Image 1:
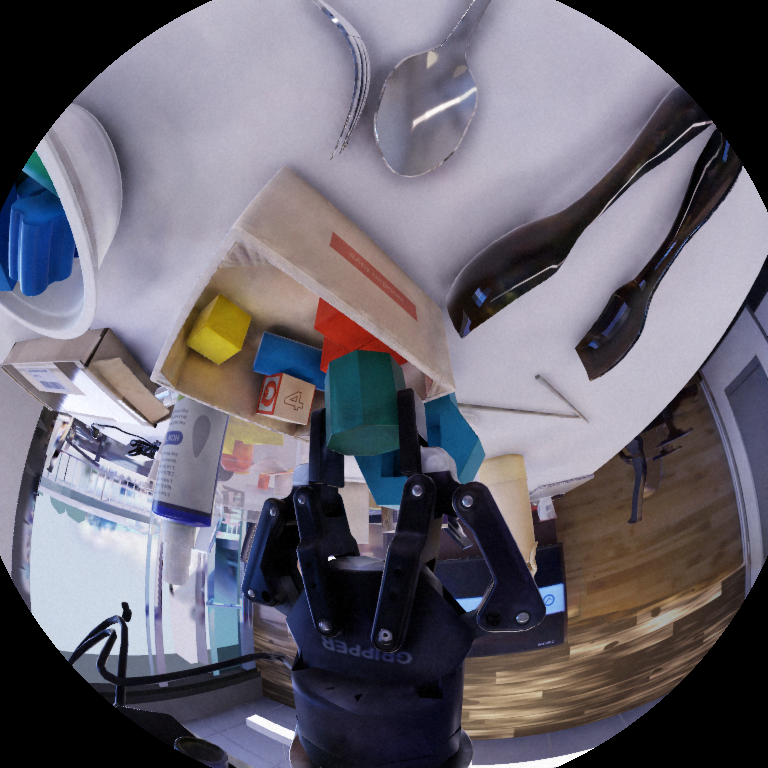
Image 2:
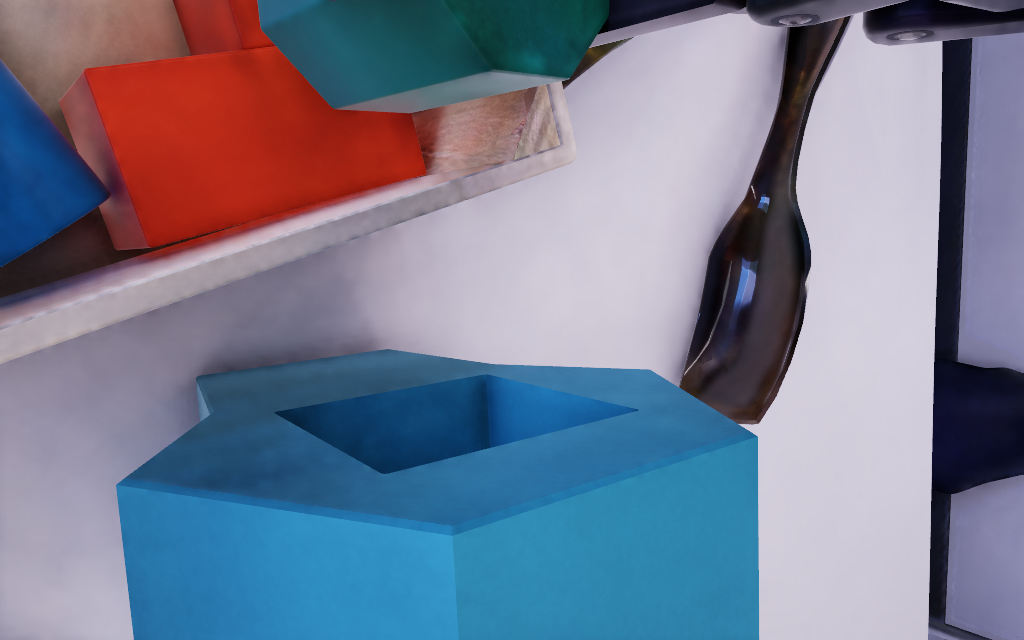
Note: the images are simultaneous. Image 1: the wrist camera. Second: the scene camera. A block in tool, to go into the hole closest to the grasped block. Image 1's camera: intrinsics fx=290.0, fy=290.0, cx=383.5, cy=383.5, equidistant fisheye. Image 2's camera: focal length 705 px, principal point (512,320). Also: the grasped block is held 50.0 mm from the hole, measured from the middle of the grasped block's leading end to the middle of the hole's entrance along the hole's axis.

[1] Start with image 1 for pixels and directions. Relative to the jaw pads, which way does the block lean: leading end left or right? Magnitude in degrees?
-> 4° right
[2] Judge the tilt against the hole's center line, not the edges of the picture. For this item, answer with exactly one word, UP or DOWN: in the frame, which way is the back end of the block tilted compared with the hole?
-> DOWN
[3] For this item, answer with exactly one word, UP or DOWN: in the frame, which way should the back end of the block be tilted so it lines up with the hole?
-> UP
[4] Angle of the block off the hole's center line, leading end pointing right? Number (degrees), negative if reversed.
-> 2
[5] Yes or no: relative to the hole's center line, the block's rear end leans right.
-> no
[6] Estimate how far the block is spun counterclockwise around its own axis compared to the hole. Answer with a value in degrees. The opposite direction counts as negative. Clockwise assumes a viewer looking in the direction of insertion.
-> 10
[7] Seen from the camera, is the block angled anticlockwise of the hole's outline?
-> Yes
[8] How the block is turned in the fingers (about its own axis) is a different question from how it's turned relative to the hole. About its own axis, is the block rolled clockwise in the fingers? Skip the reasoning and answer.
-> no
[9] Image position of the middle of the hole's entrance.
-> (410,445)
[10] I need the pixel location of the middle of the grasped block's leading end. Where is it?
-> (384,418)
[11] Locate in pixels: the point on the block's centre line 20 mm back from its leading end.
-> (365,405)
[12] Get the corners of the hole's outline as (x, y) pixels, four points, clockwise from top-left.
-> (383,420), (439,413), (441,473), (380,477)
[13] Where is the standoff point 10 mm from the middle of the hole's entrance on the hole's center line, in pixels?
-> (405,441)
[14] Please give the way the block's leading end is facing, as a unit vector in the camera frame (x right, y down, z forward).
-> [0.45, 0.43, 0.78]
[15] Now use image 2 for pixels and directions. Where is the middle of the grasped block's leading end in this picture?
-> (442,95)
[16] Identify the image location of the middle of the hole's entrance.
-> (448,411)
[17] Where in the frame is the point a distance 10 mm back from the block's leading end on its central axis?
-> (438,28)
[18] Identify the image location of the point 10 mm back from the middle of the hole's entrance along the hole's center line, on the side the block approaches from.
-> (444,350)
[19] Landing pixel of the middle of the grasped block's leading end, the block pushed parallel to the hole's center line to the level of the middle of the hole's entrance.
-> (460,408)
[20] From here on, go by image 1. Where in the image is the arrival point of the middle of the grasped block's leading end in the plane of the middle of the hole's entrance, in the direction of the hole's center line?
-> (413,445)
